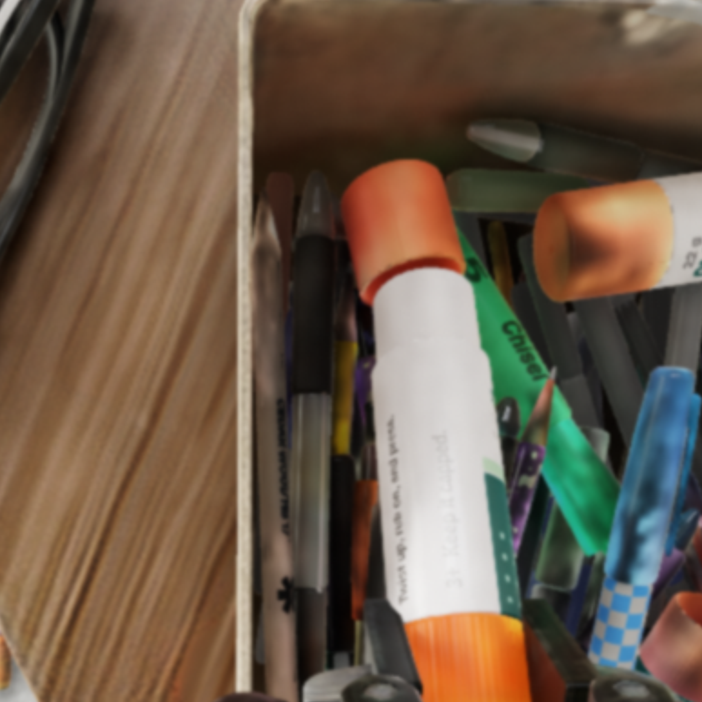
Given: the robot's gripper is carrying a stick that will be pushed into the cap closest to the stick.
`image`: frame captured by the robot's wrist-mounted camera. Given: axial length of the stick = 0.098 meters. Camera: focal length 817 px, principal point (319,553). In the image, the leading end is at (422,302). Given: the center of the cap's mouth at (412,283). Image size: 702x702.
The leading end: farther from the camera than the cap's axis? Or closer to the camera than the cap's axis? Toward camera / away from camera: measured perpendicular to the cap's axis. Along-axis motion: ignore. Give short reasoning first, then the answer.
Leading end at (422,302), cap at (412,283)
Gap along the axis ≈ 8.6 mm
Pushed straight in, it lands at (414,268)
Its miss has a component of 14.1 px closer to the camera
Scale that way ≈ 1.84 px/mm
Offset = 14.1 / 1.84 = 7.7 mm
Answer: Closer
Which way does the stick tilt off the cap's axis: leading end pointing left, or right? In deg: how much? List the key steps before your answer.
Leading end at (422,302)
50 mm back along its center line: (442,496)
If it were straight, that would be at (473,507)
The difference has a component of 26.8 px left
At about 4.65 px/mm, that's 26.8 / 4.65 = 5.8 mm
Its tail end leans asin(5.8 / 50) = 7° that way, so its leading end points right
Answer: 7 deg right
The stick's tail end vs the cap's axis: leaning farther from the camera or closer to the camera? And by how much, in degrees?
15 deg closer
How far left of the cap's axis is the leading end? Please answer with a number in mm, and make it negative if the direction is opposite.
-1.3
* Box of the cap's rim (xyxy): [364, 256, 461, 307]
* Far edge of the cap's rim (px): (417,303)
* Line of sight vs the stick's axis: 53 deg
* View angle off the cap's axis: 65 deg
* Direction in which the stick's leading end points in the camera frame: [-0.04, -0.93, 0.36]
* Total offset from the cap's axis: 7.8 mm
